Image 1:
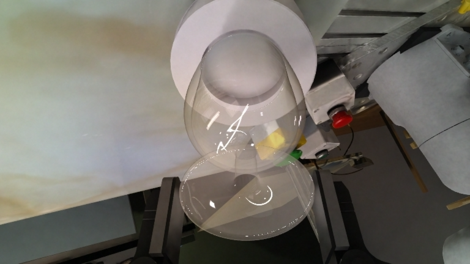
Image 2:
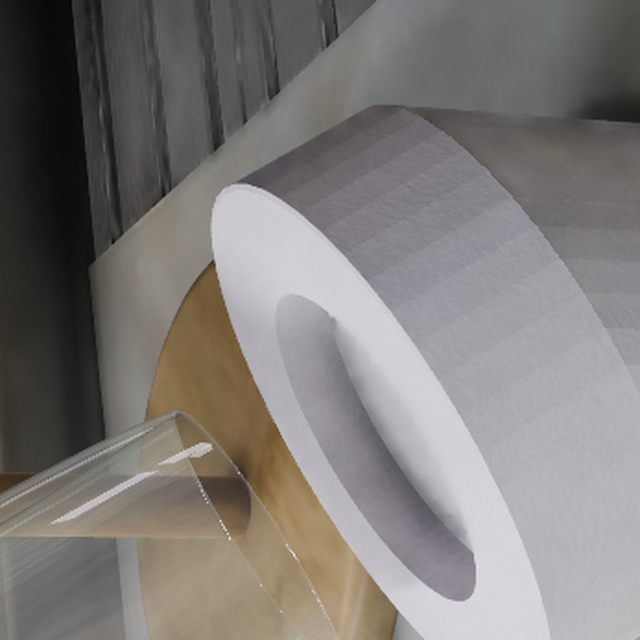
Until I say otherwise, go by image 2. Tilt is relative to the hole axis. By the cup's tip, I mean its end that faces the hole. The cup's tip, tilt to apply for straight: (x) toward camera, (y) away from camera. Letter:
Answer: y
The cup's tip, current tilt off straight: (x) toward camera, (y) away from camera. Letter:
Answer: x
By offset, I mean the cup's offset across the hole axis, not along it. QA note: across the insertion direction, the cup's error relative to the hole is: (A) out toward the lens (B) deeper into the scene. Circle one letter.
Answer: B
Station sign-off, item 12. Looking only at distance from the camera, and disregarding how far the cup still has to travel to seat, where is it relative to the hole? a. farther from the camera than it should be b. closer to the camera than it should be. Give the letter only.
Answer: a
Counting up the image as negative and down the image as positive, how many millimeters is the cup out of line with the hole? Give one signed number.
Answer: +5 mm
